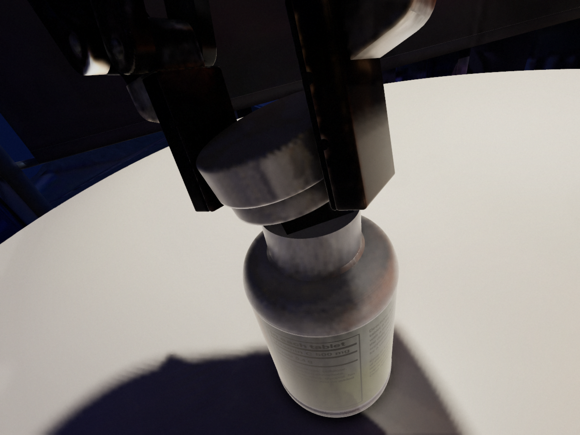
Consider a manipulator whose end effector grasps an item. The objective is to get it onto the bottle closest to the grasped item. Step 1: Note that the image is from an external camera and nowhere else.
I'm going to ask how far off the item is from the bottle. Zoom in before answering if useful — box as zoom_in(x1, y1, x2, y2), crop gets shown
zoom_in(180, 80, 410, 310)
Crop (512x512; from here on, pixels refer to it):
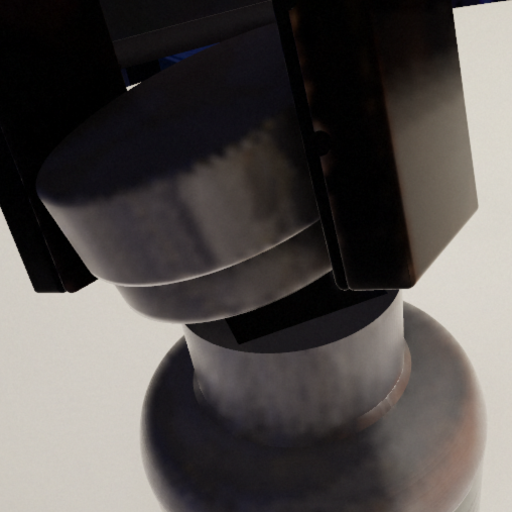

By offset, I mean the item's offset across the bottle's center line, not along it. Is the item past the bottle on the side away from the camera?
No

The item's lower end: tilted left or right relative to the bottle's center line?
right

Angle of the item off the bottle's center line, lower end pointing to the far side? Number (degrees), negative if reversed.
-1

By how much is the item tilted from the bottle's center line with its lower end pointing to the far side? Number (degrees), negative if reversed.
-1

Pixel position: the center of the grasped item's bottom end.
[251, 223]

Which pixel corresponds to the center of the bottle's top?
[285, 278]

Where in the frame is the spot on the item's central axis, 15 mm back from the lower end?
[198, 112]

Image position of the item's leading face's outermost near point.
[262, 306]

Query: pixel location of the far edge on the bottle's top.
[275, 224]

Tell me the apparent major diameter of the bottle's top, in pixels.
229 px

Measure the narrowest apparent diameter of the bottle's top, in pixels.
129 px

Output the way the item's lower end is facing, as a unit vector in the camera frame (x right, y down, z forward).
[0.40, 0.74, 0.54]

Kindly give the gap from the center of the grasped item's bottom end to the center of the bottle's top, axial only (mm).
12.4 mm

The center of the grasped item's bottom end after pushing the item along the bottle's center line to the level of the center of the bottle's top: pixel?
[266, 303]
